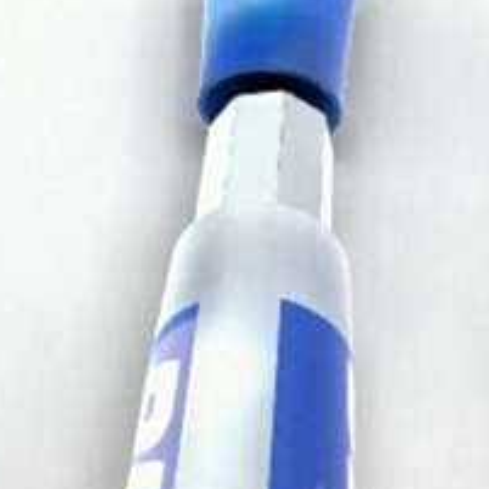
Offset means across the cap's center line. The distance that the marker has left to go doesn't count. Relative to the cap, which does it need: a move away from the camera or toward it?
away
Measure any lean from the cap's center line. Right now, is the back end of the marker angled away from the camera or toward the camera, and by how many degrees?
Toward the camera, 19.0 degrees
